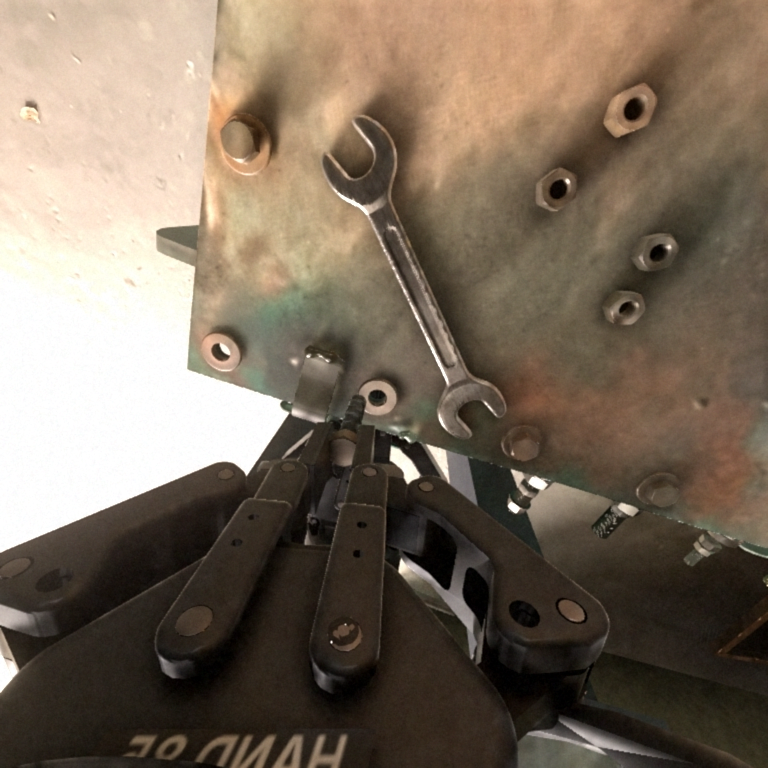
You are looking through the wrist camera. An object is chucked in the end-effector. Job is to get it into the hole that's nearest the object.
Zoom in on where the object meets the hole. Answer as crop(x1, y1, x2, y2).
crop(300, 330, 400, 430)
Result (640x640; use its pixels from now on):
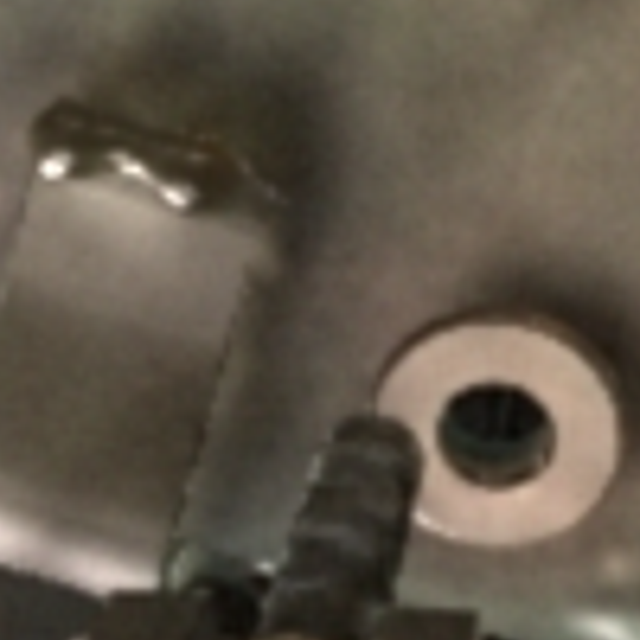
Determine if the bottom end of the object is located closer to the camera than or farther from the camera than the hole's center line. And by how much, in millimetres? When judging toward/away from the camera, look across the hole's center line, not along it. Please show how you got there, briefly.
Leading end at (374, 455), hole at (496, 436)
Gap along the axis ≈ 13.2 mm
Pushed straight in, it lands at (396, 388)
Its miss has a component of 18.2 px closer to the camera
Scale that way ≈ 9.91 px/mm
Offset = 18.2 / 9.91 = 1.8 mm
=> Closer, 1.8 mm
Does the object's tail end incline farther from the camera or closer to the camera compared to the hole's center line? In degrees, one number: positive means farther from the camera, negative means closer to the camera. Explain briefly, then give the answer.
If it were straight, the object would be seen about 28° from end-on
It's seen about 29° from end-on
Its tail end leans 29 - 28 = 1° farther from the camera, so its leading end points closer to the camera
=> 1
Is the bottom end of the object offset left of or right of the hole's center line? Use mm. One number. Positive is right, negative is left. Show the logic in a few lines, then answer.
Leading end at (374, 455), hole at (496, 436)
Gap along the axis ≈ 13.2 mm
Pushed straight in, it lands at (396, 388)
Its miss has a component of 108.5 px left
Scale that way ≈ 11.11 px/mm
Offset = 108.5 / 11.11 = 9.8 mm
=> -9.8
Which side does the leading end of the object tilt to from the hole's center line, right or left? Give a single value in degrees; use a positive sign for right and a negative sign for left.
-1
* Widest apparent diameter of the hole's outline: 124 px
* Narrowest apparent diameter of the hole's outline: 109 px
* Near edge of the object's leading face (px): (386, 409)
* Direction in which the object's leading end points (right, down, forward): [0.08, -0.43, 0.90]
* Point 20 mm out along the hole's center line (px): (470, 544)
